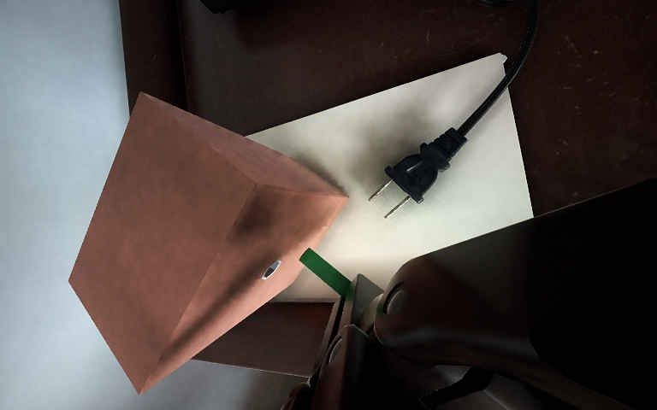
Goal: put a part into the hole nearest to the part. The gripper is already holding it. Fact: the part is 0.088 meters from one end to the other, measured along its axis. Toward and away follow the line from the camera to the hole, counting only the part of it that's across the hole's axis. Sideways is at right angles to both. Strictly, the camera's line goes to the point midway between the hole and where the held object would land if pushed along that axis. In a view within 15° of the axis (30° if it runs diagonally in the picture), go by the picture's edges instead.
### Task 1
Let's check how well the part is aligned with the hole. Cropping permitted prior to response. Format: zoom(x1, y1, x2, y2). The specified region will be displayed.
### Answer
zoom(230, 190, 360, 320)
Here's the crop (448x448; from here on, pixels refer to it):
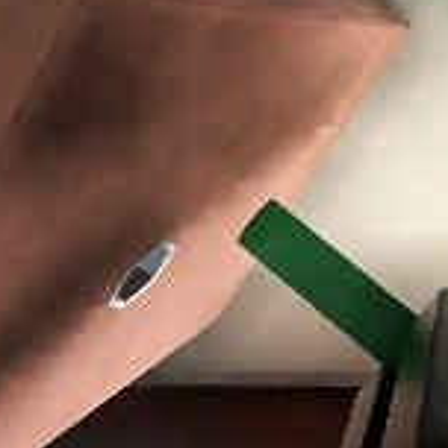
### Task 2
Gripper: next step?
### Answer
Tilt the part's rear end 5° nearer to the camera, pivoting on its leading end. Shift the part 13.4 mm toward the bottom of the picture. Then push it straight in.
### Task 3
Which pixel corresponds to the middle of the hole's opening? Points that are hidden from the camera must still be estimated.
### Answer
(143, 275)
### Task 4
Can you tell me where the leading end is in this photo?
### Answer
(254, 220)
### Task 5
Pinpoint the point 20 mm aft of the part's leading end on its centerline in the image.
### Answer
(381, 326)
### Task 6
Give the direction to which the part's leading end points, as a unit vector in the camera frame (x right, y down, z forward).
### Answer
[-0.78, -0.59, 0.18]
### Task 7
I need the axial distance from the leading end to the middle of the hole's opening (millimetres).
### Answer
6.0 mm
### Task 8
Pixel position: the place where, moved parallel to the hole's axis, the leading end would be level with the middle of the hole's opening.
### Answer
(219, 190)
